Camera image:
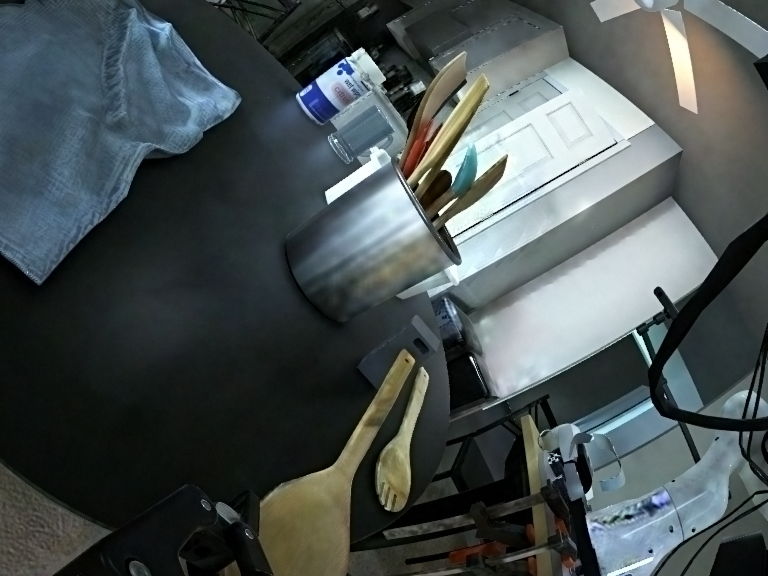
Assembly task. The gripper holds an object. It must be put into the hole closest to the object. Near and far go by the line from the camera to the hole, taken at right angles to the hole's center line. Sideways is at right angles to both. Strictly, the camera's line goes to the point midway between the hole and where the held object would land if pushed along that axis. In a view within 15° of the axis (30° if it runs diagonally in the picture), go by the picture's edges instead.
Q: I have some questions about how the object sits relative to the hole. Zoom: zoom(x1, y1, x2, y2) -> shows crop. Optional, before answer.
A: zoom(350, 300, 450, 400)
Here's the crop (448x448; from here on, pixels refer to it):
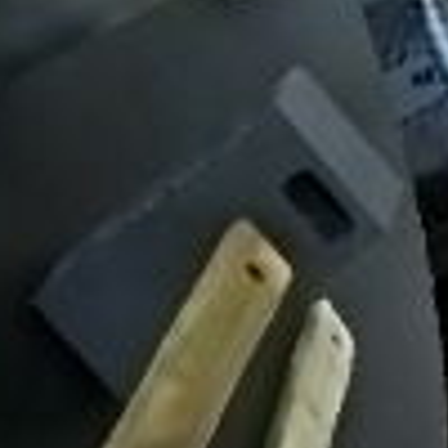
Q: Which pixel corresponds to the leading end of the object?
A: (260, 250)
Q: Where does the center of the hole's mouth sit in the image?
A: (318, 206)
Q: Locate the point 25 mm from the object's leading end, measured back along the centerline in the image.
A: (239, 290)
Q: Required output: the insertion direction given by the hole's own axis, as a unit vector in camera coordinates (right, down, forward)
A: [0.25, -0.19, 0.95]
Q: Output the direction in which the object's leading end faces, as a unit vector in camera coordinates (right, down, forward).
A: [0.25, -0.18, 0.95]
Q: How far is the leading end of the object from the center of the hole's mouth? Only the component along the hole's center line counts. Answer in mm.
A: Hard to tell at this size: probably 0 to 38 mm. A closer look would help.
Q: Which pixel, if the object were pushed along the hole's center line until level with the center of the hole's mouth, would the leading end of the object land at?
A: (271, 229)
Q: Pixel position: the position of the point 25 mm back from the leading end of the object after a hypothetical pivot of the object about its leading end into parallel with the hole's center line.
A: (239, 291)
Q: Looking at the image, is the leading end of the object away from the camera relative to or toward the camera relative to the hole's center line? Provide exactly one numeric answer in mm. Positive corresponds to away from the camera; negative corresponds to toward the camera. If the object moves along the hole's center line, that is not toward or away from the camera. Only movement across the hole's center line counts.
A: 10.9
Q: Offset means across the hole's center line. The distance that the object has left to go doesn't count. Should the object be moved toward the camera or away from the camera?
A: toward the camera
